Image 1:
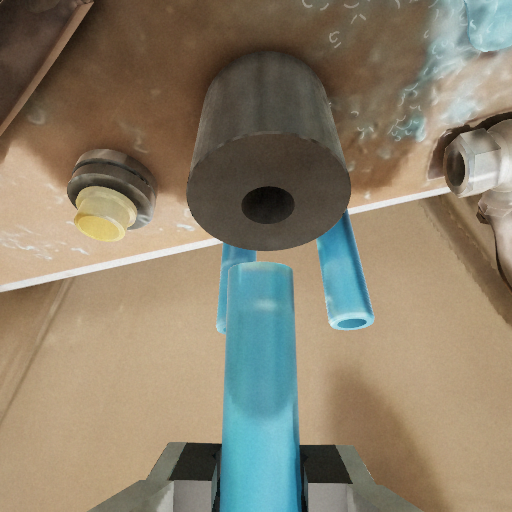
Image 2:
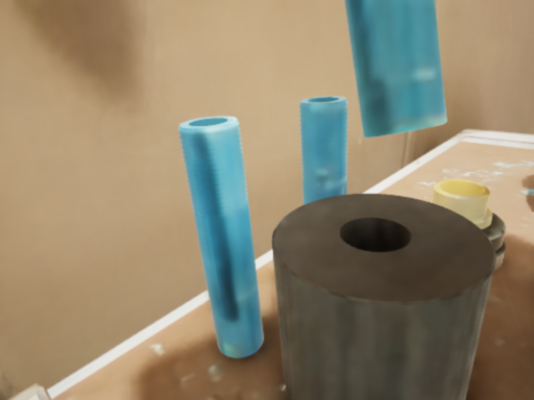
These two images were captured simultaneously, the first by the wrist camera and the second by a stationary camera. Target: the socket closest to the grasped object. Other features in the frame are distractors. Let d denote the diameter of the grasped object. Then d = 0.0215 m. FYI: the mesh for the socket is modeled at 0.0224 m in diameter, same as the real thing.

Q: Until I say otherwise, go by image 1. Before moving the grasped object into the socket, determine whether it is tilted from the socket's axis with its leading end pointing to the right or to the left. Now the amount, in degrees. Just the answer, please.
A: right, 1°
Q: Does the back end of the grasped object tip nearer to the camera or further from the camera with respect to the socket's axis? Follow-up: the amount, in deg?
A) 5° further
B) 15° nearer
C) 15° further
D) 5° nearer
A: C
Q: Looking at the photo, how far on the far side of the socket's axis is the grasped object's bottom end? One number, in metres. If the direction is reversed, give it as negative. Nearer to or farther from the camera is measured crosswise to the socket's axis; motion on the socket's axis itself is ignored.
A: -0.0058
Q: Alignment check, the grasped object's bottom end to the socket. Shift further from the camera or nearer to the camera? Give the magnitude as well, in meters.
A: further, 0.0058 m
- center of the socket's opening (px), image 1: (267, 206)
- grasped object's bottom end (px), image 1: (260, 270)
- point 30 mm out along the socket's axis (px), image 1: (269, 267)
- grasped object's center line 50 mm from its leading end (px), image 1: (260, 445)
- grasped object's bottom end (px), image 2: (403, 130)
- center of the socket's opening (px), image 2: (374, 233)
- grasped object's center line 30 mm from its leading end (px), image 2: (389, 16)
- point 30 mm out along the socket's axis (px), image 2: (379, 144)
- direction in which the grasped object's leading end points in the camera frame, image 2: [0.19, 0.97, 0.16]
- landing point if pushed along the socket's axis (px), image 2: (395, 237)
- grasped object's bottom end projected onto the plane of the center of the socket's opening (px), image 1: (259, 196)
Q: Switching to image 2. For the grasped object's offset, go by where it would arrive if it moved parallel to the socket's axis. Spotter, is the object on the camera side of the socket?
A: Yes
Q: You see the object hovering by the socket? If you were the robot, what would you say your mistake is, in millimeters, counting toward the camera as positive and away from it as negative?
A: +1.7 mm
